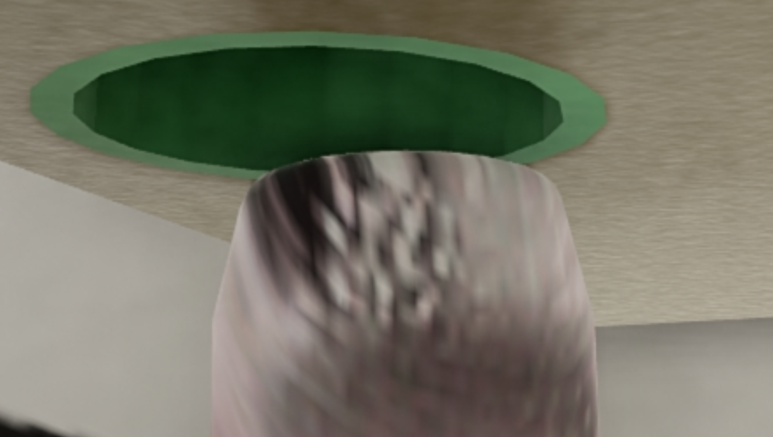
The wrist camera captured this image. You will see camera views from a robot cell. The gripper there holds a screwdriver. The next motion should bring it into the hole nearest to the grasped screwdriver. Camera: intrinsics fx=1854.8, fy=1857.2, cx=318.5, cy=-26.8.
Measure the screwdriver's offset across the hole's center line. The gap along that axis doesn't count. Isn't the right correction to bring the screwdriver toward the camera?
Yes

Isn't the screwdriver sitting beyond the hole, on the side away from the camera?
Yes

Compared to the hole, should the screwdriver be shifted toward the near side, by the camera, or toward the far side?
Toward the near side, 4.8 mm.

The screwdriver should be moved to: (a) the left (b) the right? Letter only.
a
